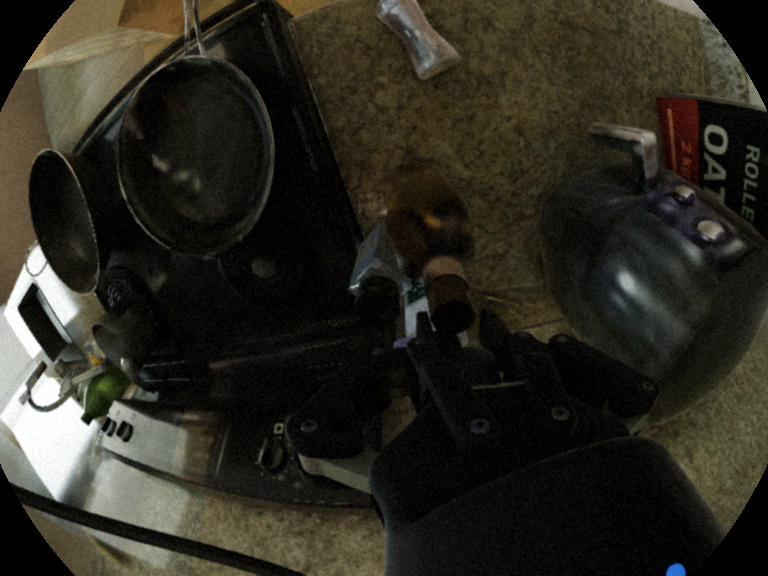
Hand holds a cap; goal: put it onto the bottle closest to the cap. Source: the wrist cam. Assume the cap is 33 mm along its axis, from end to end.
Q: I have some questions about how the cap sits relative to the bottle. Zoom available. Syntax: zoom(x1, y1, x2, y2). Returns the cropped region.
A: zoom(390, 270, 530, 410)
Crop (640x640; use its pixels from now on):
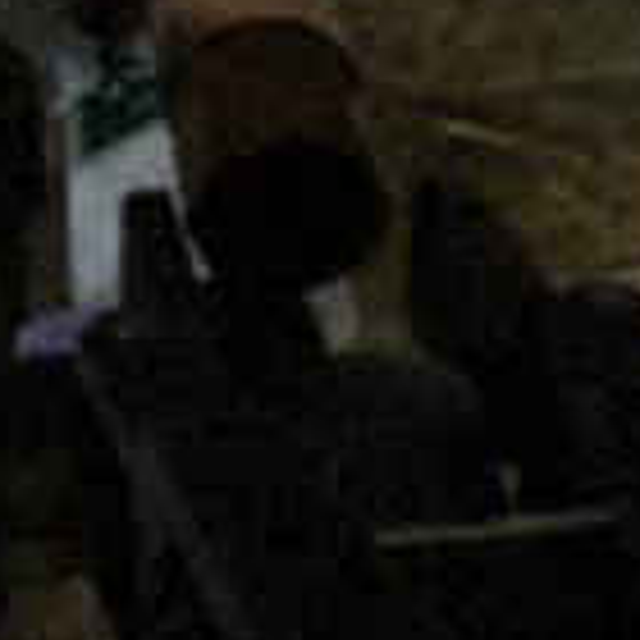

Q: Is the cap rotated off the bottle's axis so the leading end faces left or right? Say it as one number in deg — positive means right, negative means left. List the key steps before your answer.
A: Leading end at (343, 434)
10 mm back along its center line: (358, 507)
If it were straight, that would be at (358, 503)
The difference has a component of 0.1 px left
At about 9.47 px/mm, that's 0.1 / 9.47 = 0.0 mm
Its tail end leans asin(0.0 / 10) = 0° that way
Answer: 0

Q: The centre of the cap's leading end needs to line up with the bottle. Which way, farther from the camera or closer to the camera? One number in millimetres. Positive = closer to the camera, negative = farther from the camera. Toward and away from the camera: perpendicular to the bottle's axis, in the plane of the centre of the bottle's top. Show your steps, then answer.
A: Leading end at (343, 434), bottle at (291, 221)
Gap along the axis ≈ 25.7 mm
Pushed straight on, it lands at (308, 282)
Its miss has a component of 63.4 px farther from the camera
Scale that way ≈ 6.13 px/mm
Offset = 63.4 / 6.13 = 10.3 mm
Answer: 10.3

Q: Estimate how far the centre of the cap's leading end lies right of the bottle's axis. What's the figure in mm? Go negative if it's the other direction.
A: 0.4
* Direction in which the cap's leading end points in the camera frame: [0.02, -0.60, 0.80]
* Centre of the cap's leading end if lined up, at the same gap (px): (326, 373)
